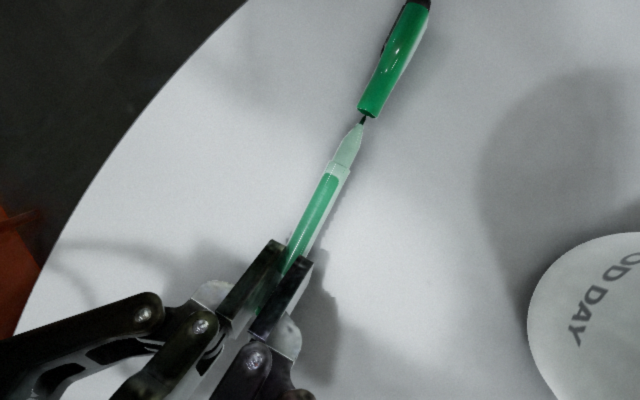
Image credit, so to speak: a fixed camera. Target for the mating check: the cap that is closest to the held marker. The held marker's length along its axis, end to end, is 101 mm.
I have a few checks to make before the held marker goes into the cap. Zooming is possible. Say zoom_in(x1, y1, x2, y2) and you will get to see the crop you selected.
zoom_in(320, 90, 420, 190)
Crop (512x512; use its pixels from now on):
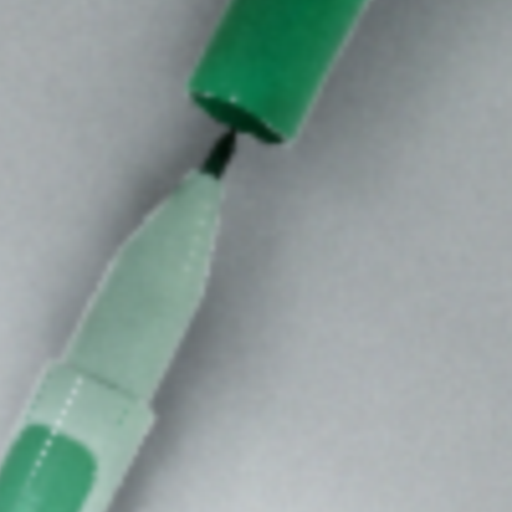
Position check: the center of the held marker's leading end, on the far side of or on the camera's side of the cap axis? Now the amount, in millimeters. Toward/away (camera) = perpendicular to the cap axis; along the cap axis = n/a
Hard to tell from this view: probably between 6 mm to the camera's side and 4 mm to the far side. A closer look or another angle would help.
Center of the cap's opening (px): x=236, y=118
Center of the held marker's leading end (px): x=236, y=124
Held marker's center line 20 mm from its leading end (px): x=128, y=336
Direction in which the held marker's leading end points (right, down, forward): [0.45, -0.89, -0.06]
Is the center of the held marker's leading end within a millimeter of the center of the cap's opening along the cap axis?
Yes
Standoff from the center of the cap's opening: 0 mm
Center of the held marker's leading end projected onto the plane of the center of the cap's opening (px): x=237, y=121
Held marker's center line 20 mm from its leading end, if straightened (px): x=127, y=337
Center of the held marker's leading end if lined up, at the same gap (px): x=234, y=122
